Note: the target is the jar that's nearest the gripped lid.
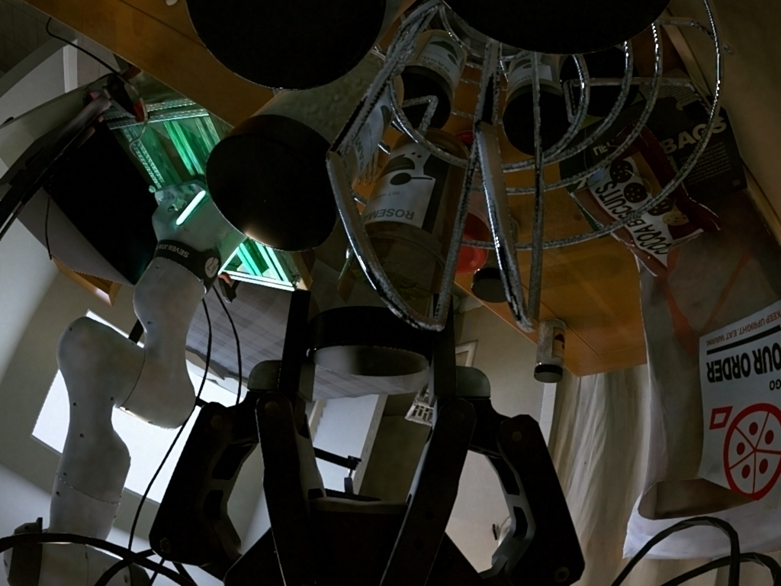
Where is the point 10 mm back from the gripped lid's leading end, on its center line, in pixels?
x=370, y=356

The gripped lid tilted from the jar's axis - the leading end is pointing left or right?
Left

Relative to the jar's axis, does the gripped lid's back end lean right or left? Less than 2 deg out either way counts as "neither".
Right

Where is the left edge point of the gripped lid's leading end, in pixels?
x=309, y=324

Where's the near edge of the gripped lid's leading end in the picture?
x=380, y=306

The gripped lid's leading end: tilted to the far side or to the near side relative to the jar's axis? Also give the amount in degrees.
Near side, 4 deg

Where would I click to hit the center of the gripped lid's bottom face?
x=371, y=330

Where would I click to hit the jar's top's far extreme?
x=388, y=296

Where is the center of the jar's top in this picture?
x=395, y=274

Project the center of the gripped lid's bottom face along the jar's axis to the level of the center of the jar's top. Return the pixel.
x=390, y=272

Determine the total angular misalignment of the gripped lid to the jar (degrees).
15 deg
